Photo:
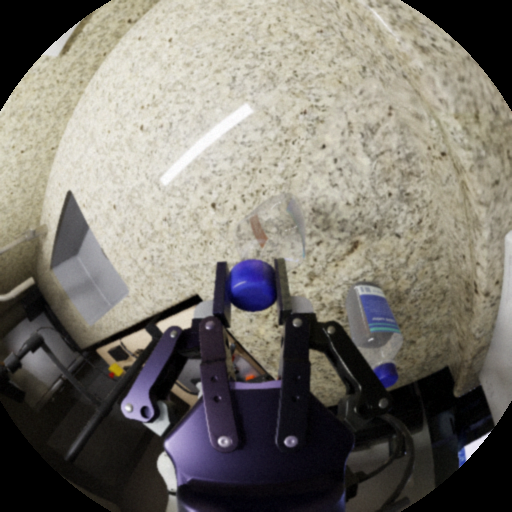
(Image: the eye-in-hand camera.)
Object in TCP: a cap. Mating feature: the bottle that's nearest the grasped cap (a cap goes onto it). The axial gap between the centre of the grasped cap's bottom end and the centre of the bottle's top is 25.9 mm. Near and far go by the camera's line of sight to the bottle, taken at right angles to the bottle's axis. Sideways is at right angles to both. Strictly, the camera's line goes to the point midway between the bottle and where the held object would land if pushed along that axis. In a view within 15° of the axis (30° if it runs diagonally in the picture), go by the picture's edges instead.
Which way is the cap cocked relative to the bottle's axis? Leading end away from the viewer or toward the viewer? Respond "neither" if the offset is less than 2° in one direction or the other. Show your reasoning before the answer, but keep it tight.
Leading end at (252, 276)
10 mm back along its center line: (253, 288)
If it were straight, that would be at (248, 285)
The difference has a component of 1.6 px away from the viewer
At about 1.29 px/mm, that's 1.6 / 1.29 = 1.2 mm
Its back end leans asin(1.2 / 10) = 7° that way, so its leading end points toward the viewer
So: toward
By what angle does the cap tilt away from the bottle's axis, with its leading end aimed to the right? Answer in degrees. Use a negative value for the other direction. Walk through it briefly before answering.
Leading end at (252, 276)
10 mm back along its center line: (253, 288)
If it were straight, that would be at (248, 285)
The difference has a component of 5.1 px to the right
At about 1.62 px/mm, that's 5.1 / 1.62 = 3.1 mm
Its back end leans asin(3.1 / 10) = 18° that way, so its leading end points to the left
So: -18
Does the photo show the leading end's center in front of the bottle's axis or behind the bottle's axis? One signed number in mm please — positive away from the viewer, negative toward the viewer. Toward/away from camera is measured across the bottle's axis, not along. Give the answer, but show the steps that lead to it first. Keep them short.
Leading end at (252, 276), bottle at (261, 260)
Gap along the axis ≈ 25.9 mm
Pushed straight on, it lands at (261, 259)
Its miss has a component of 0.5 px toward the viewer
Scale that way ≈ 1.14 px/mm
Offset = 0.5 / 1.14 = 0.4 mm
So: -0.4
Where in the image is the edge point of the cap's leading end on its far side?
(244, 291)
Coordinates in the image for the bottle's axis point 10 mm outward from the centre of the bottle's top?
(258, 266)
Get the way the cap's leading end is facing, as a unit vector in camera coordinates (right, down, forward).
[-0.02, -0.62, 0.78]
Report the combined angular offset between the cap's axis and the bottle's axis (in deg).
20°
